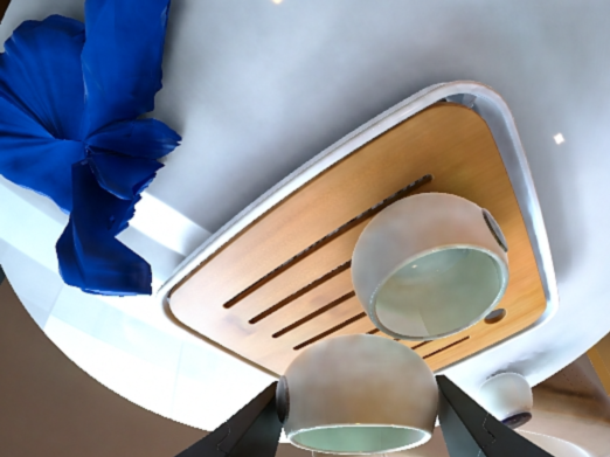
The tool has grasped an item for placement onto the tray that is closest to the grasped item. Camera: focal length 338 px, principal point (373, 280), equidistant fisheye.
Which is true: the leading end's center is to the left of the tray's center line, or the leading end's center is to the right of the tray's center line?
left

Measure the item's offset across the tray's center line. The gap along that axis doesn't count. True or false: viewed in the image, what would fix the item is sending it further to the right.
True

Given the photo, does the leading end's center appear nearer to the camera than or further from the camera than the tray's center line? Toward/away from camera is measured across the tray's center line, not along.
nearer

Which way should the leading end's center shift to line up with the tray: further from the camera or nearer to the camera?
further

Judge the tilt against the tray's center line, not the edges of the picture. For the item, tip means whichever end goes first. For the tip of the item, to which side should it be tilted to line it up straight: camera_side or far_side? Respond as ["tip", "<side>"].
["tip", "far_side"]

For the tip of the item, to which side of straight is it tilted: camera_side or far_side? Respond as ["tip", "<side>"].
["tip", "camera_side"]

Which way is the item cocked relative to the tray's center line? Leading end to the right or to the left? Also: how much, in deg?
7° right

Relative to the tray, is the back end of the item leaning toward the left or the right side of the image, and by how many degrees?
Toward the left side, 7 degrees
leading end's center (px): (357, 353)
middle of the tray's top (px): (384, 315)
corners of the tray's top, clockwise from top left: (155, 307), (471, 84), (550, 314), (347, 405)
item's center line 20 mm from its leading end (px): (358, 395)
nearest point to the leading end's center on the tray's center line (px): (397, 376)
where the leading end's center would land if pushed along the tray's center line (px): (347, 287)
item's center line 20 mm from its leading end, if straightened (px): (363, 394)
